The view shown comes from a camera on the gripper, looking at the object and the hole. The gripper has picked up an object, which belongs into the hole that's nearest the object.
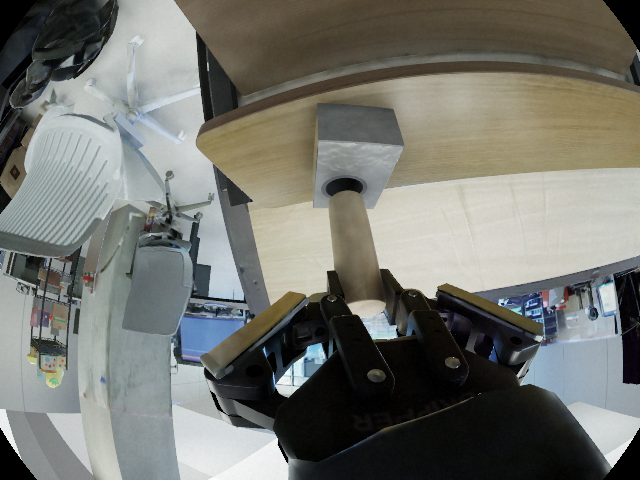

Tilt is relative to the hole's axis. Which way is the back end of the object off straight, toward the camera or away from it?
Toward the camera, by 16°.
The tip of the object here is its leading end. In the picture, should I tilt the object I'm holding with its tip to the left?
No
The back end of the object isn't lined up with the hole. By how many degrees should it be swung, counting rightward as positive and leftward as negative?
-4°
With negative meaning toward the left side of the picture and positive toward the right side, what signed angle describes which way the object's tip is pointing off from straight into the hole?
-4°
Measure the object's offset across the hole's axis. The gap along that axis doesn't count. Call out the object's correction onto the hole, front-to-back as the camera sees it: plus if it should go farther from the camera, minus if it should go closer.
-2.5 mm
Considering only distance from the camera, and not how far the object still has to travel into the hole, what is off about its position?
It is too far from the camera
